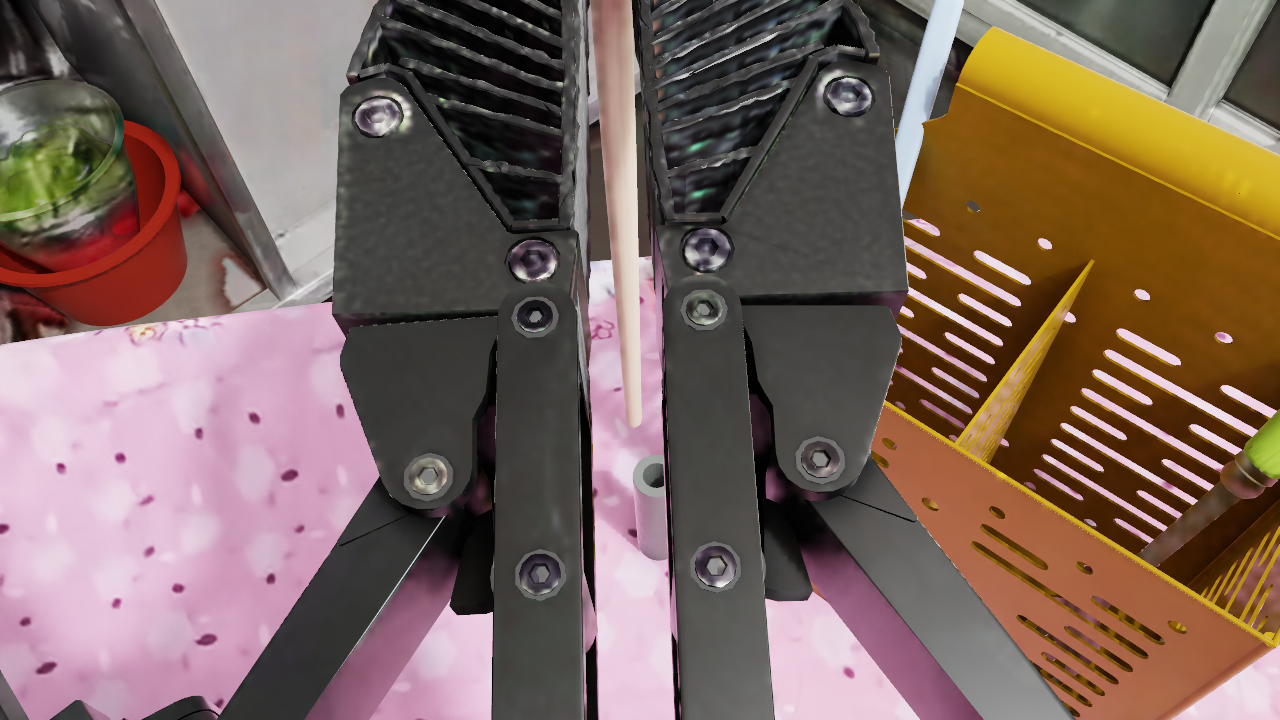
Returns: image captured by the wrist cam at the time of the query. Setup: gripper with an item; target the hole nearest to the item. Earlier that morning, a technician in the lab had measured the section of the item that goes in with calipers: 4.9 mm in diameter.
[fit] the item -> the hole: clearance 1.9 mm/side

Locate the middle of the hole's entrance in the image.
(656, 475)

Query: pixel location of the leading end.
(633, 421)

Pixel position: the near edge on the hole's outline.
(657, 487)

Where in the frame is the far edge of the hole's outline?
(655, 463)

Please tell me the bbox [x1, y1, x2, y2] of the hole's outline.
[642, 463, 670, 487]

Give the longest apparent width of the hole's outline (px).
28

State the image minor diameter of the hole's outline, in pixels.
25

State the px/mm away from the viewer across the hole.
2.9

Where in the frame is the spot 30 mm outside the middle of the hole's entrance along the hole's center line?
(654, 428)

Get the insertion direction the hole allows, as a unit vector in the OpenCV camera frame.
[0.03, 0.55, 0.84]

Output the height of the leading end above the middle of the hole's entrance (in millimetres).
31.0

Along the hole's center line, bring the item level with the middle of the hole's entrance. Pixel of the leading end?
(637, 470)

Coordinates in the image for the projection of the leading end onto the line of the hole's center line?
(654, 426)

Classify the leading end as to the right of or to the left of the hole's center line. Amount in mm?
5.9 mm left

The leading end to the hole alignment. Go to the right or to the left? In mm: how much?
5.9 mm right

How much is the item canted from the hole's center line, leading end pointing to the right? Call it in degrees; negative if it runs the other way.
-1

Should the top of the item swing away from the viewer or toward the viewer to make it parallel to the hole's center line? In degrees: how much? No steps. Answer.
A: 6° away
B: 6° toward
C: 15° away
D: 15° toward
A

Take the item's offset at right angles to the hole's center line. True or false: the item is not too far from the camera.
False

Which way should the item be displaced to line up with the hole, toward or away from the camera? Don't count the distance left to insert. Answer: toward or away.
toward
